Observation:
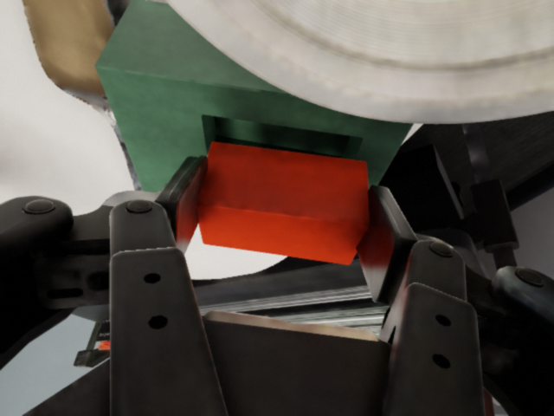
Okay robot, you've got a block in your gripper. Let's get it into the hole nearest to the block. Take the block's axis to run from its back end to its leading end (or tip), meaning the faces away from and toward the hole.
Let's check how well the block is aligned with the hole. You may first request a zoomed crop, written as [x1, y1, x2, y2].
[120, 0, 460, 340]
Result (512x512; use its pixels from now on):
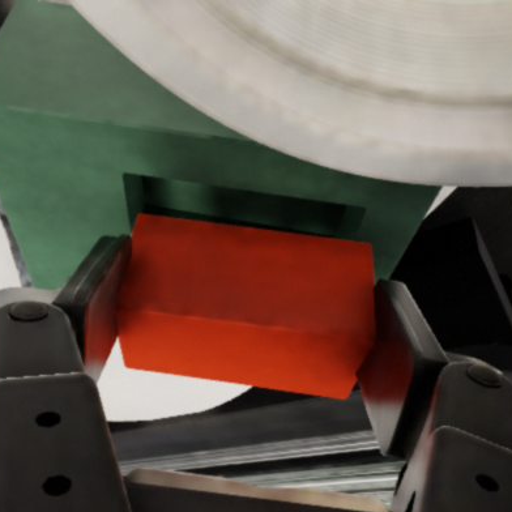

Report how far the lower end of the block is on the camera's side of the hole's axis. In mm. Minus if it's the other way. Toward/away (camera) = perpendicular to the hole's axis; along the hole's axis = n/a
-0.8

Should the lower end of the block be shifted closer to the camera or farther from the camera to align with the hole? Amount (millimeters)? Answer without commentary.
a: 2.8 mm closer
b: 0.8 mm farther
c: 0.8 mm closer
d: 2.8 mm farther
c

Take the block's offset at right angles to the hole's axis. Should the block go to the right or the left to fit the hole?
It should go to the left.

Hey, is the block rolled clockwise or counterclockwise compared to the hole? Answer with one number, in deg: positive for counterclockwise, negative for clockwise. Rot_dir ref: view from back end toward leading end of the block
+1

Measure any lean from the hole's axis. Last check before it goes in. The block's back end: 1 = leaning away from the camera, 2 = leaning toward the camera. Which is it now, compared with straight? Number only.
2
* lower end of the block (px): (249, 263)
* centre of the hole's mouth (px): (238, 232)
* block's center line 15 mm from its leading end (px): (244, 309)
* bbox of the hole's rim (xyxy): [122, 174, 365, 279]
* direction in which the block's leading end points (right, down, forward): [0.10, -0.81, 0.58]
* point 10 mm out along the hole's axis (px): (235, 262)
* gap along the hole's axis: 9.5 mm
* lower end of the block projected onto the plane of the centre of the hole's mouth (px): (252, 236)
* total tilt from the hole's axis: 4 deg
